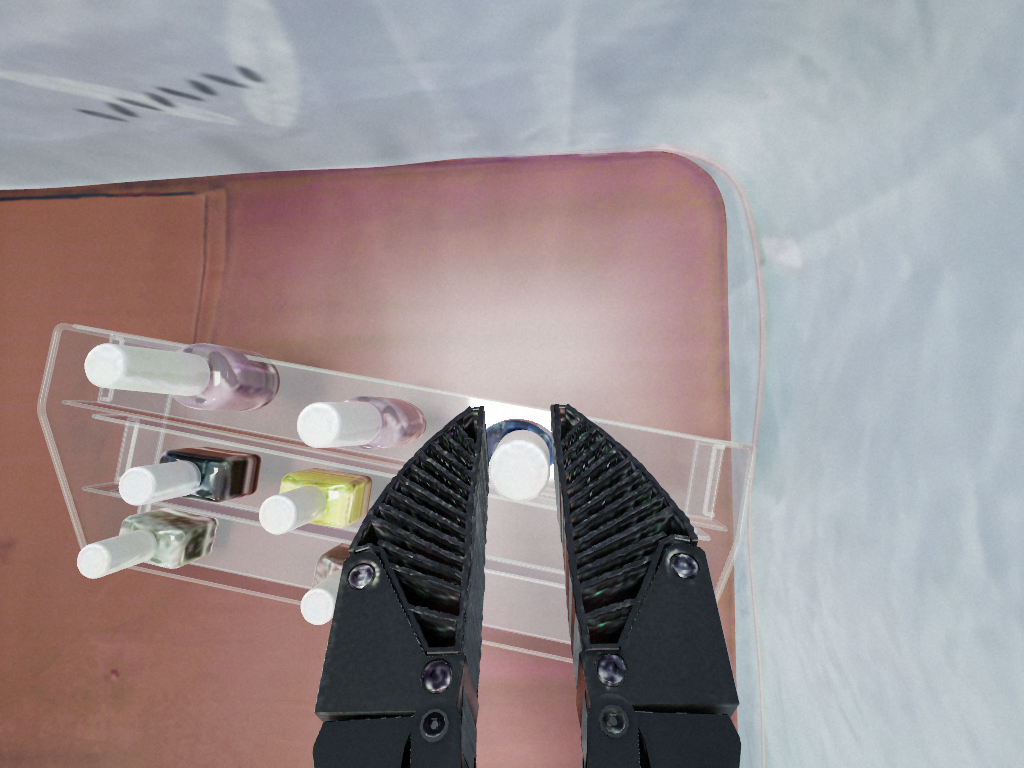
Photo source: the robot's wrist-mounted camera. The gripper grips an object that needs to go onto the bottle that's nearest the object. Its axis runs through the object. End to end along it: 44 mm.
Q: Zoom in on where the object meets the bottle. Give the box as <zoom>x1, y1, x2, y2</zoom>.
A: <zoom>480, 370, 610, 500</zoom>
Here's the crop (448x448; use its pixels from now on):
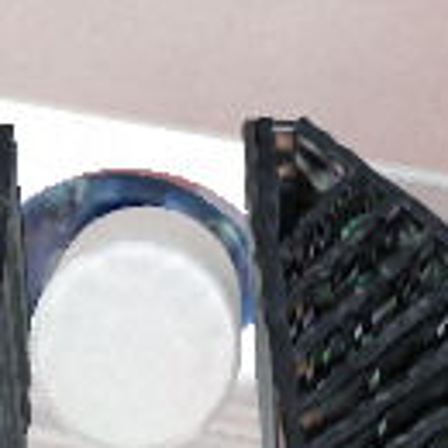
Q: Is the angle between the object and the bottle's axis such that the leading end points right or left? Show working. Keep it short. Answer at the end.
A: Leading end at [146, 300]
30 mm back along its center line: [139, 329]
If it were straight, that would be at [128, 330]
The difference has a component of 11.0 px right
At about 13.03 px/mm, that's 11.0 / 13.03 = 0.8 mm
Its back end leans asin(0.8 / 30) = 2° that way, so its leading end points left
So: Left
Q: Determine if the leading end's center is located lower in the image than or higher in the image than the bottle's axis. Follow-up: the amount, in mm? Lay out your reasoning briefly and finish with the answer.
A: Leading end at [146, 300], bottle at [105, 298]
Gap along the axis ≈ 1.0 mm
Pushed straight on, it lands at [146, 299]
Its miss has a component of 0.8 px down in the image
Scale that way ≈ 10.77 px/mm
Offset = 0.8 / 10.77 = 0.1 mm
So: Lower, 0.1 mm
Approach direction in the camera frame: [0.06, 0.06, 1.00]
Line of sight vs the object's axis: 4°
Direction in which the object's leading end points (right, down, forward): [0.04, 0.06, 1.00]
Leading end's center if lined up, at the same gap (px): [104, 299]
